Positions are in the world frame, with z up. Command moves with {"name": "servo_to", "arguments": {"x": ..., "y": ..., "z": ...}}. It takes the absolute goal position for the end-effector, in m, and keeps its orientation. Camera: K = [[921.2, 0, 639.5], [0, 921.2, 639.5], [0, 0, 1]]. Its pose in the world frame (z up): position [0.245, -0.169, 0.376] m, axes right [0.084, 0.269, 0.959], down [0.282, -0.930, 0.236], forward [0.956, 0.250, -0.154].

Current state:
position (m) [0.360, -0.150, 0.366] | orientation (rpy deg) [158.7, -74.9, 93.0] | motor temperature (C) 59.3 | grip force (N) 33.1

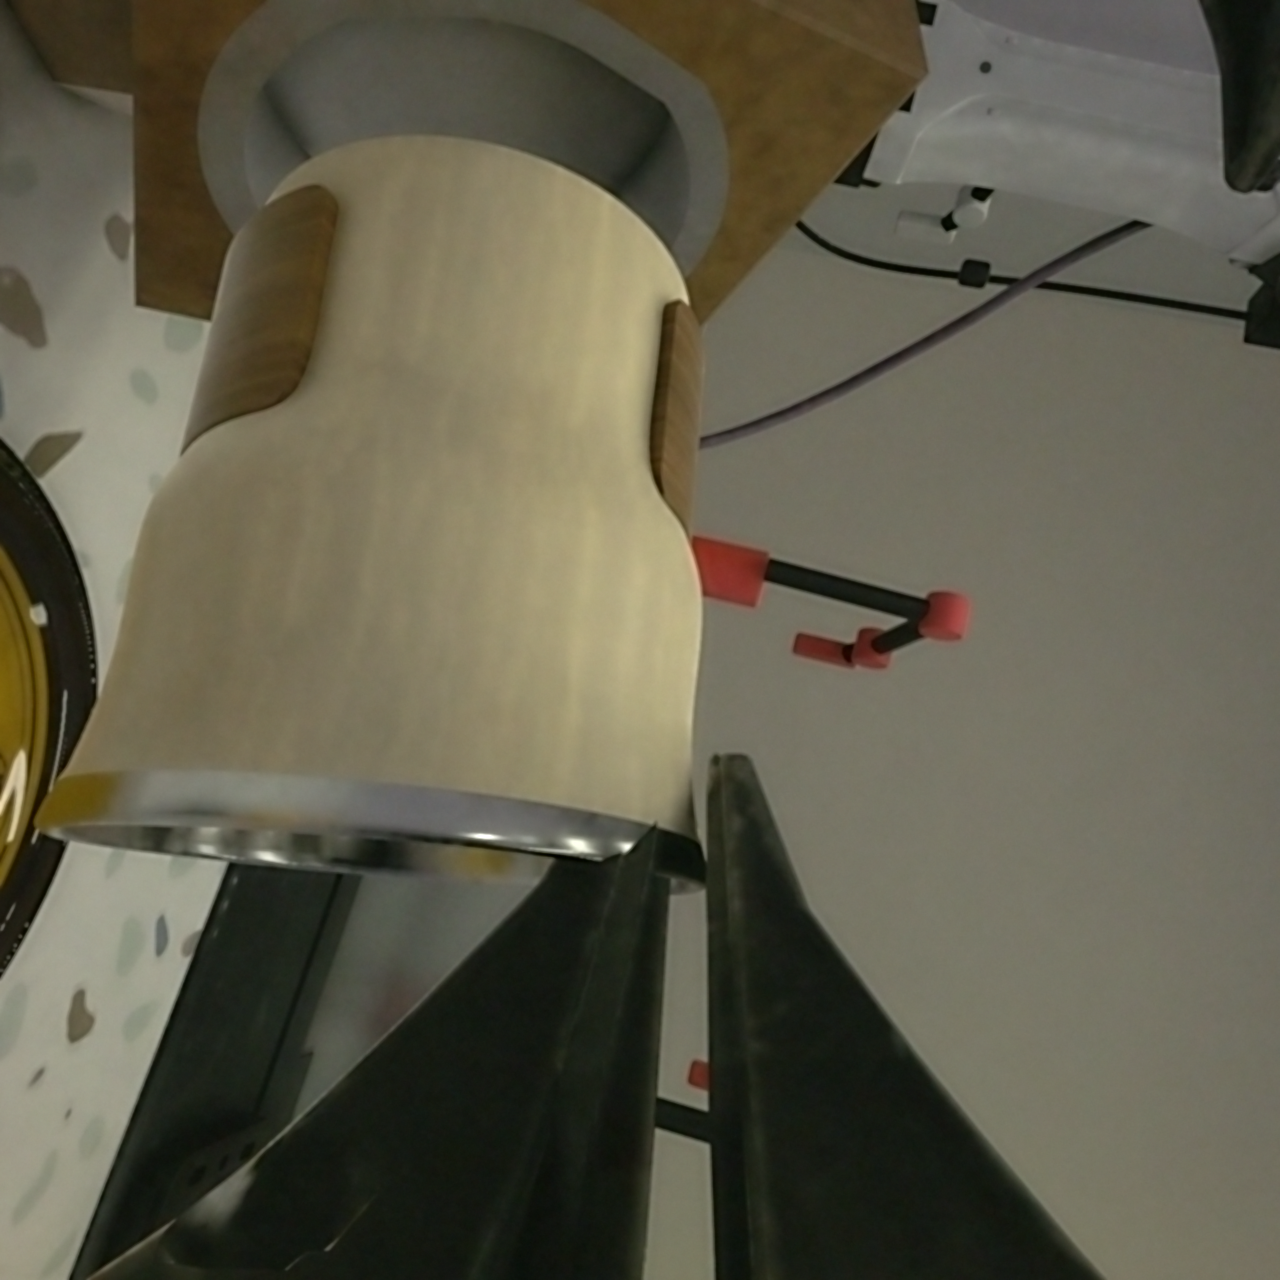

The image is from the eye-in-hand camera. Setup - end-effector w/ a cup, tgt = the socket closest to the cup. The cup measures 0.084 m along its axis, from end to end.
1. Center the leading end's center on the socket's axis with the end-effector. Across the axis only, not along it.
{"name": "servo_to", "arguments": {"x": 0.365, "y": -0.150, "z": 0.365}}
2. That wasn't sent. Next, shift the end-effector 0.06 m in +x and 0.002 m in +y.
{"name": "servo_to", "arguments": {"x": 0.420, "y": -0.148, "z": 0.366}}
